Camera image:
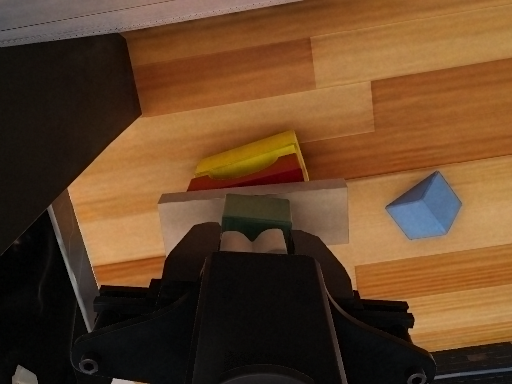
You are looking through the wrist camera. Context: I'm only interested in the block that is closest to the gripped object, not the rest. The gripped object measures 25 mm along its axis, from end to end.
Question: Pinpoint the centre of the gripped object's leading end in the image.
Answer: (253, 258)
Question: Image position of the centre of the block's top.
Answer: (253, 251)
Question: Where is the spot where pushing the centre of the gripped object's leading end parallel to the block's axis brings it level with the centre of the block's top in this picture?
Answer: (253, 250)
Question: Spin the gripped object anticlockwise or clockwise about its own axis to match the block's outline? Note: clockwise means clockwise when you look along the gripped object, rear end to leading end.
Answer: Clockwise
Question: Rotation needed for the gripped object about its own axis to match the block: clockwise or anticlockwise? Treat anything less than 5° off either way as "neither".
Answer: Clockwise
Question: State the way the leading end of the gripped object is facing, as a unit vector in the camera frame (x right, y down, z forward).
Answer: [-0.02, -0.21, 0.98]
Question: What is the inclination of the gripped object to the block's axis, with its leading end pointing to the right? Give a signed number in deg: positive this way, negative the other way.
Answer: -1
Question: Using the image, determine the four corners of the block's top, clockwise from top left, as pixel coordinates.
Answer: (222, 215), (292, 223), (283, 284), (216, 278)
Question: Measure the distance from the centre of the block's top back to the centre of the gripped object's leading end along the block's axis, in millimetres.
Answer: 6.8
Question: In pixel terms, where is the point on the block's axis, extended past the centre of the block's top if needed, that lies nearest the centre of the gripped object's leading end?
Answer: (253, 259)
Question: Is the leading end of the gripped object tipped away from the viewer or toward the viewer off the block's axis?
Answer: Away
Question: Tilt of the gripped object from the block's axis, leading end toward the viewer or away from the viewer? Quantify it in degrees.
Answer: 8° away
